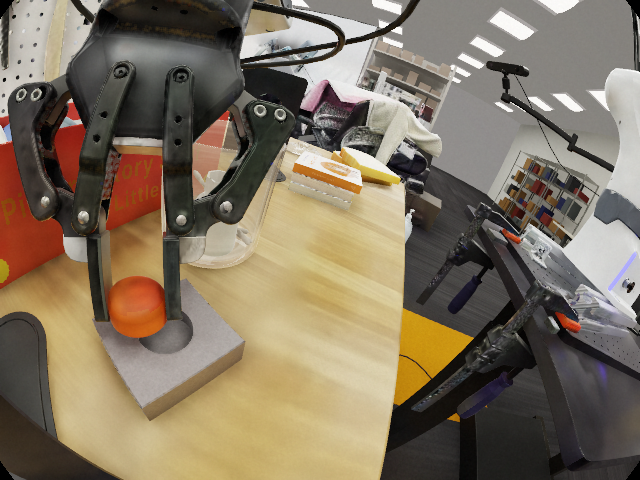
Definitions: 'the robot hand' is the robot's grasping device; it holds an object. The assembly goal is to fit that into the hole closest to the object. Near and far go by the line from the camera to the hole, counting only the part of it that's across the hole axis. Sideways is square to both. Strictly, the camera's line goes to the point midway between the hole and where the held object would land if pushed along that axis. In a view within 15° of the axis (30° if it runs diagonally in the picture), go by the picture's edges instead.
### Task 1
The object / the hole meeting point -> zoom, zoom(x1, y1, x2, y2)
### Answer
zoom(60, 270, 220, 430)
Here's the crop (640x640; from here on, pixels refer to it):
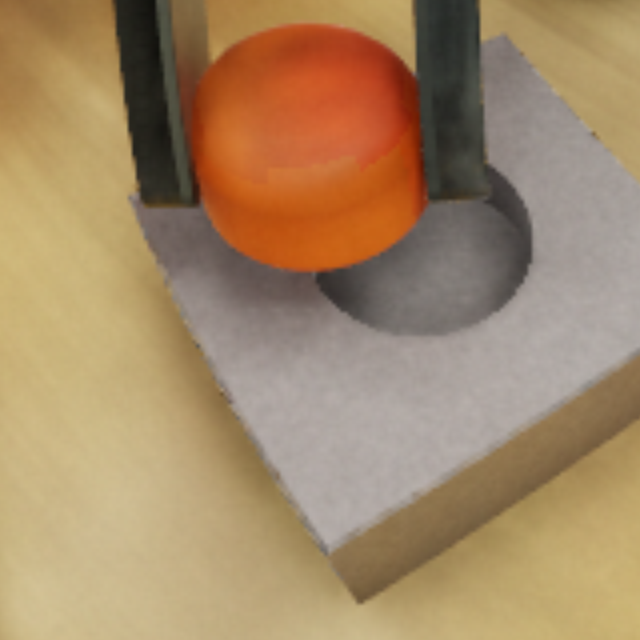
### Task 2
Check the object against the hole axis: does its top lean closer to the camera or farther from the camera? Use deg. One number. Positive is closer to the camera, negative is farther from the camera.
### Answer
-7
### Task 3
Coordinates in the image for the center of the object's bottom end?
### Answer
[317, 179]
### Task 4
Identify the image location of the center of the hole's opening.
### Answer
[418, 233]
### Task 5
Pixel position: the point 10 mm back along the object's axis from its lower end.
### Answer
[304, 116]
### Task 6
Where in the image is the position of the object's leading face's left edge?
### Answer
[203, 194]
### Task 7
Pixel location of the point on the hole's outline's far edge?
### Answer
[398, 144]
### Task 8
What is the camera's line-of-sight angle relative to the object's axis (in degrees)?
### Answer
46
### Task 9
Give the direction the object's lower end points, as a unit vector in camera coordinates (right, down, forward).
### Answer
[-0.25, 0.87, 0.42]
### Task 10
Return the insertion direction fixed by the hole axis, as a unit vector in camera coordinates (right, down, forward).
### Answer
[-0.32, 0.81, 0.49]
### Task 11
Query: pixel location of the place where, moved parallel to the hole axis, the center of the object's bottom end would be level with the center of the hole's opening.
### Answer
[334, 247]
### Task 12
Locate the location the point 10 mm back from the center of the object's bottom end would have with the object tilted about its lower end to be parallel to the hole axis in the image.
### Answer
[305, 123]
